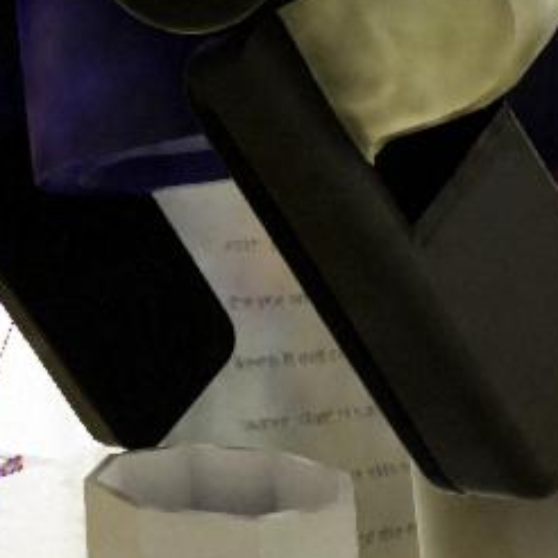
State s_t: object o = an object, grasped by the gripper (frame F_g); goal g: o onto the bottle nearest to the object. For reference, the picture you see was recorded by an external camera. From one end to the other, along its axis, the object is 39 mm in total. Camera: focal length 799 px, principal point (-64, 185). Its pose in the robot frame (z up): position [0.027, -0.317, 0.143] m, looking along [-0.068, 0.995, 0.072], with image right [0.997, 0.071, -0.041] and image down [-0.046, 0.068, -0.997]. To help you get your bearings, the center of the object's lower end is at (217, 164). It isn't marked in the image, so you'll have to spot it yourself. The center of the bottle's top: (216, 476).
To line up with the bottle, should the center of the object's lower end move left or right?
Left
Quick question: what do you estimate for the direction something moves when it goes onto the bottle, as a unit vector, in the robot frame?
[0.00, 0.00, -1.00]
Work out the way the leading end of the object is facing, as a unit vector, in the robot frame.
[0.07, -0.08, -0.99]
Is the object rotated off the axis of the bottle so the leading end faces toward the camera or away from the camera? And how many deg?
3.6 deg toward
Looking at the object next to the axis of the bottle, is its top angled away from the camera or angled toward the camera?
Away
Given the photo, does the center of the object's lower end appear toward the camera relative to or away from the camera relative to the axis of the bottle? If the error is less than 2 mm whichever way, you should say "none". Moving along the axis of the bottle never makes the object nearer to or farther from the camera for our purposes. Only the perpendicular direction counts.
Away
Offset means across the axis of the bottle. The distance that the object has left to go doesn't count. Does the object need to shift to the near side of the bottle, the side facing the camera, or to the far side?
near
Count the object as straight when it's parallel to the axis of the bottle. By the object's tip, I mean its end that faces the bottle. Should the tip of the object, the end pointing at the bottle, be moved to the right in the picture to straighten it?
No
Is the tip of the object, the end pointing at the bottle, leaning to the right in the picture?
Yes
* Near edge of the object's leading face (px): (216, 130)
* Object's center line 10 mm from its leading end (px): (201, 64)
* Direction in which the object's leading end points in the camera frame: [0.10, 0.98, -0.16]
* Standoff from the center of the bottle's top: 28.6 mm
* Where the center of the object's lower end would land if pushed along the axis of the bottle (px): (237, 467)
